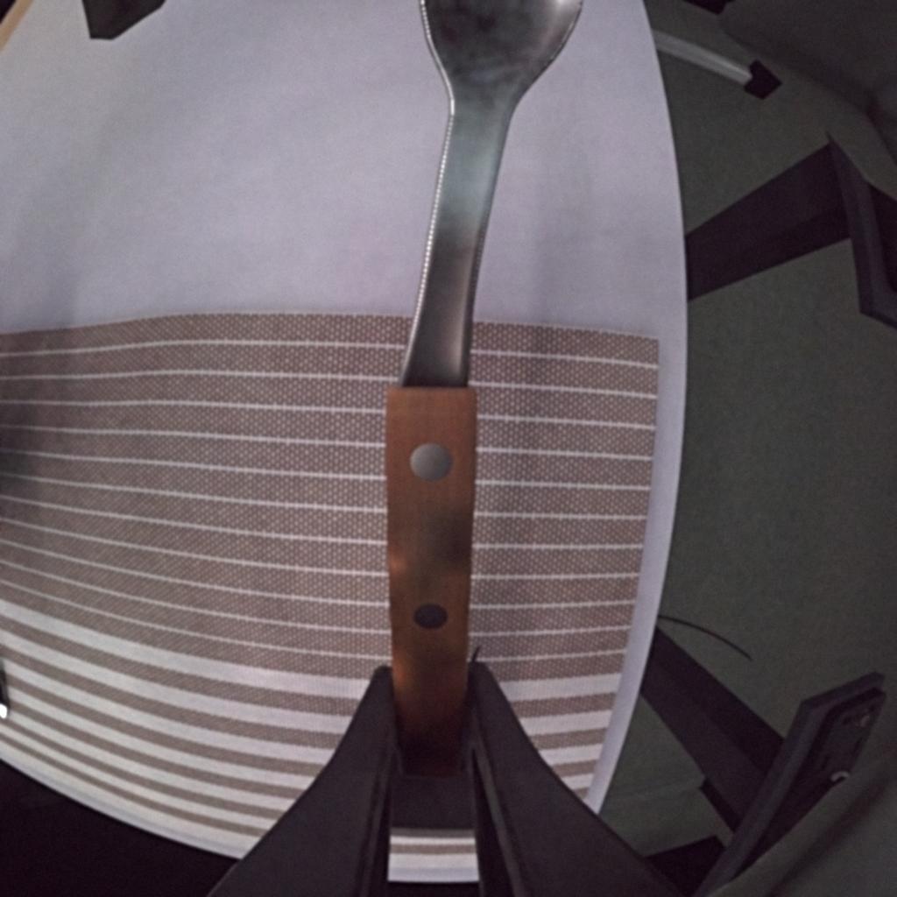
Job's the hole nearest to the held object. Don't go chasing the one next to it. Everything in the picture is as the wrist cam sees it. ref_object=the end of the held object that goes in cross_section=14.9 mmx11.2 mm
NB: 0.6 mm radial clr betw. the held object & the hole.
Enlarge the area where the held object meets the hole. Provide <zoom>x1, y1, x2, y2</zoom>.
<zoom>300, 610, 570, 880</zoom>
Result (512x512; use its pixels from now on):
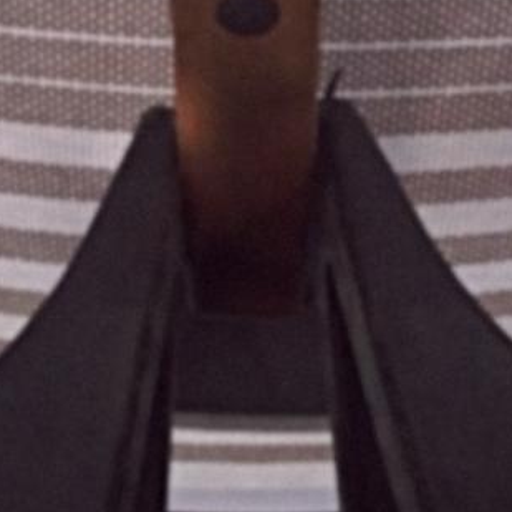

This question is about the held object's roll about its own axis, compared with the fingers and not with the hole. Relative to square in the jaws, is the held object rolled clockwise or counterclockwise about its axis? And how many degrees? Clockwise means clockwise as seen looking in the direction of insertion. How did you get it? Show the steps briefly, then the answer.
Across its leading end, its midline runs from [195, 288] to [297, 291]
Square in the fingers, that would run from [195, 289] to [297, 290]
So it's rolled about 2° clockwise
Answer: clockwise, 2°

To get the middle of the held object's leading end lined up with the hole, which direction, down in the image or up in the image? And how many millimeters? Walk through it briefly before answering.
Leading end at [246, 290], hole at [262, 269]
Gap along the axis ≈ 15.2 mm
Pushed straight in, it lands at [246, 311]
Its miss has a component of 42.4 px down in the image
Scale that way ≈ 5.9 px/mm
Offset = 42.4 / 5.9 = 7.2 mm
Answer: up, 7.2 mm

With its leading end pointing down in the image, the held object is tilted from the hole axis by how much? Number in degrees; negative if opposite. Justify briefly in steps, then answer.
Leading end at [246, 290]
30 mm back along its center line: [249, 167]
If it were straight, that would be at [248, 229]
The difference has a component of 65.7 px up in the image
At about 8.19 px/mm, that's 65.7 / 8.19 = 8.0 mm
Its rear end leans asin(8.0 / 30) = 15° that way, so its leading end points down in the image
Answer: 15

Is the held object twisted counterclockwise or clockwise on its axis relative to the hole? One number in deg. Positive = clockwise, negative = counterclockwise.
0

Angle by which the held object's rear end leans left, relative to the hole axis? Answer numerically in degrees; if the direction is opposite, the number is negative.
0
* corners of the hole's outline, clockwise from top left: [211, 232], [314, 234], [315, 307], [208, 304]
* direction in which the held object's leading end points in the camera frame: [-0.04, 0.93, 0.36]
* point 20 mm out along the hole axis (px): [265, 234]
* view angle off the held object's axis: 29°
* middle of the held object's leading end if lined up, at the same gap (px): [264, 244]
